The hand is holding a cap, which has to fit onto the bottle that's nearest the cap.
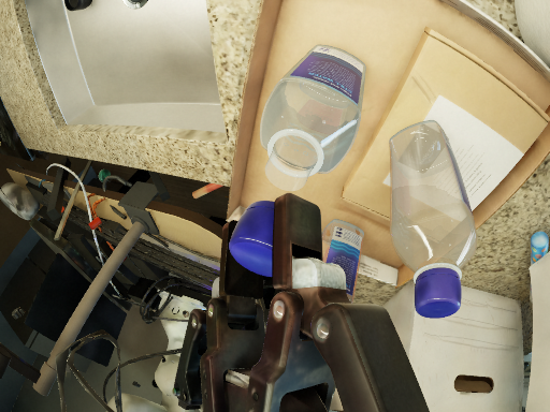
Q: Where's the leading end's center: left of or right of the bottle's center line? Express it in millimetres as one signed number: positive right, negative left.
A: 5.0
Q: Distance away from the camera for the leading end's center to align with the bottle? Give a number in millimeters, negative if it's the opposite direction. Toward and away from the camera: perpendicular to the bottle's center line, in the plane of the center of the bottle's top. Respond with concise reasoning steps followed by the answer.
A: Leading end at [275, 222], bottle at [285, 174]
Gap along the axis ≈ 26.0 mm
Pushed straight on, it lands at [290, 186]
Its miss has a component of 9.5 px away from the camera
Scale that way ≈ 1.37 px/mm
Offset = 9.5 / 1.37 = 6.9 mm
Final answer: -6.9
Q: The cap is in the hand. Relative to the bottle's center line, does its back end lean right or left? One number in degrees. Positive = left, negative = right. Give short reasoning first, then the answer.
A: Leading end at [275, 222]
20 mm back along its center line: [260, 256]
If it were straight, that would be at [260, 256]
The difference has a component of 0.3 px left
At about 2.34 px/mm, that's 0.3 / 2.34 = 0.1 mm
Its back end leans asin(0.1 / 20) = 0° that way
Final answer: 0
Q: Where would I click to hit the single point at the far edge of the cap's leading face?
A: [267, 238]
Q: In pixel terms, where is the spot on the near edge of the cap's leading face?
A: [284, 203]
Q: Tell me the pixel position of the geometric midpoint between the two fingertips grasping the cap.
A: [268, 213]
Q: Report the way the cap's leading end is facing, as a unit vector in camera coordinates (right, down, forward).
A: [0.32, -0.70, 0.64]
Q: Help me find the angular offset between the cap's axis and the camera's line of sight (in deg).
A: 54
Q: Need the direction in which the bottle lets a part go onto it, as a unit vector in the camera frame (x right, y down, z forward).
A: [0.32, -0.69, 0.65]
